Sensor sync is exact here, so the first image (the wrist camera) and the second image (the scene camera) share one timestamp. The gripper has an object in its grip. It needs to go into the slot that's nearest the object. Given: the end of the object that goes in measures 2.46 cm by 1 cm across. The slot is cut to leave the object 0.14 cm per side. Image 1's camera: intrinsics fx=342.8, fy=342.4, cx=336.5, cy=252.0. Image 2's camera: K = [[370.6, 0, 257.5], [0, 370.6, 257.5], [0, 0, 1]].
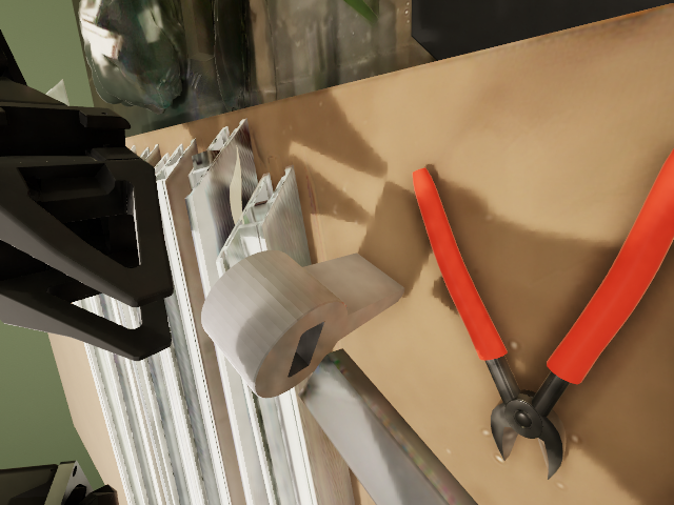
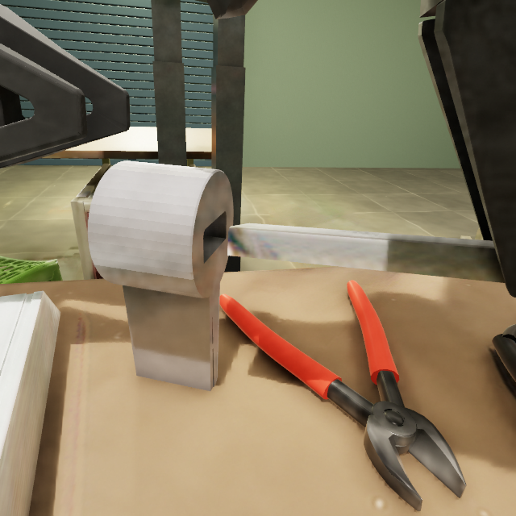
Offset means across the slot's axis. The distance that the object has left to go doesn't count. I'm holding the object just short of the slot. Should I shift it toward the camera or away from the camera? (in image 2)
I should shift it away from the camera.
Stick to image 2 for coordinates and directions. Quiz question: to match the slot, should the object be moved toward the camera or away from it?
Away from it
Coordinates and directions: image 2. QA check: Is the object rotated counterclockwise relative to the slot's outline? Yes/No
No
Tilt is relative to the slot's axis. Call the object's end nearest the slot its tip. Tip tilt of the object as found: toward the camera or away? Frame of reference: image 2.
As found, the tip is tilted 4.9° away from the camera.
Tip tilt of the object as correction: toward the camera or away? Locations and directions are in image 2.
As correction, the tip should be tilted 4.9° toward the camera.
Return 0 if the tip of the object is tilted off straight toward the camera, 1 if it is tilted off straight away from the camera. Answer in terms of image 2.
1
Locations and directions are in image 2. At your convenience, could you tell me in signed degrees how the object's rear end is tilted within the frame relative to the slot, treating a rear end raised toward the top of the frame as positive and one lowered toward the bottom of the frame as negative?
+2.4°
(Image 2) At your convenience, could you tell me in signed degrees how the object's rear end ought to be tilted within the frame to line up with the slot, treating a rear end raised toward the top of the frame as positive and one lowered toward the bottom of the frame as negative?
-2.4°
